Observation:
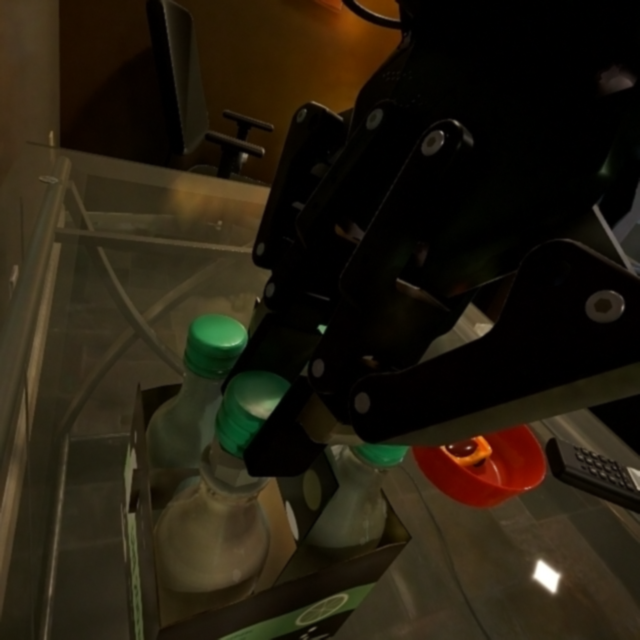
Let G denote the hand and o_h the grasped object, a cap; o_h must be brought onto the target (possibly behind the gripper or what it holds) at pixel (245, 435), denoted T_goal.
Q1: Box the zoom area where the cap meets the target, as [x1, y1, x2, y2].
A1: [190, 390, 330, 530]
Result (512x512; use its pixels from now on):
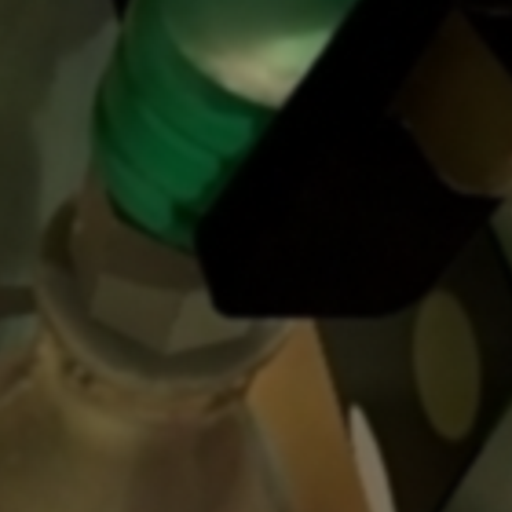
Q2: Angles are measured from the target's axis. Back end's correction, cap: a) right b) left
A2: b
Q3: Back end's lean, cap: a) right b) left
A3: a
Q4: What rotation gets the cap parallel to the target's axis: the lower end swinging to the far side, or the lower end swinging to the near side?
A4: Far side
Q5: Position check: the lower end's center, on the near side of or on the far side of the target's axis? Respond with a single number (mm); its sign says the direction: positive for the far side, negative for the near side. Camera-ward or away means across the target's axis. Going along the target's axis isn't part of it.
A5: 1.1
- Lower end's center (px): (224, 148)
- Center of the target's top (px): (203, 165)
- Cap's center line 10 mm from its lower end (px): (255, 72)
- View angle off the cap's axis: 44 degrees
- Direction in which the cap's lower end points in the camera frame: [-0.36, 0.80, 0.48]
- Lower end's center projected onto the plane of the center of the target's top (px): (220, 159)
